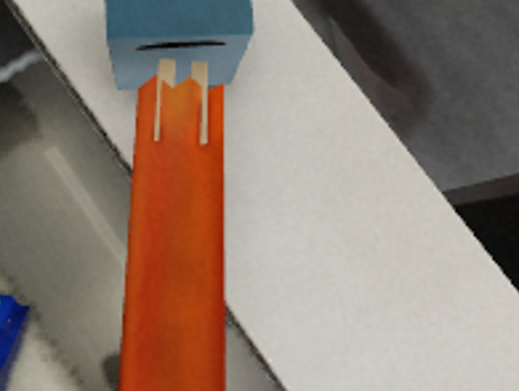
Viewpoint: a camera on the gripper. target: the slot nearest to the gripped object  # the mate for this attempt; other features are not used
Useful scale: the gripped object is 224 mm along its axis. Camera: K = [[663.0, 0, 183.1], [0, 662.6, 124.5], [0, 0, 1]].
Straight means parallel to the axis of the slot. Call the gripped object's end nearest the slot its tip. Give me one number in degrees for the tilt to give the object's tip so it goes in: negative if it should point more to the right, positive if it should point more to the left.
+5°
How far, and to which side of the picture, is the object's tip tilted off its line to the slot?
5° to the right
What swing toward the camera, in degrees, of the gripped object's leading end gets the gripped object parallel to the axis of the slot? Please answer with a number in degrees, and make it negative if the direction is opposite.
17
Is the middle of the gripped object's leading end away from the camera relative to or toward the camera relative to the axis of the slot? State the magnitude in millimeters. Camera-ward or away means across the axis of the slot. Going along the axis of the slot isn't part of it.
Unclear from this view: somewhere between 0.0 mm and 11.0 mm away. I'd look again from closer, or from another side.
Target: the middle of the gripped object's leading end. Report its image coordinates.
(183, 62)
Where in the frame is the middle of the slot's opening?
(181, 44)
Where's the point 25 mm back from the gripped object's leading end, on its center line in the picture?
(180, 136)
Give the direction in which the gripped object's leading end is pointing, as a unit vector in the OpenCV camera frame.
[0.03, -0.88, 0.47]
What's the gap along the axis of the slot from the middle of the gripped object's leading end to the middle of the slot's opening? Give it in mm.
4.6 mm
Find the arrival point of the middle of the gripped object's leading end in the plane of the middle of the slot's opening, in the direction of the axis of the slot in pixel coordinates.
(182, 48)
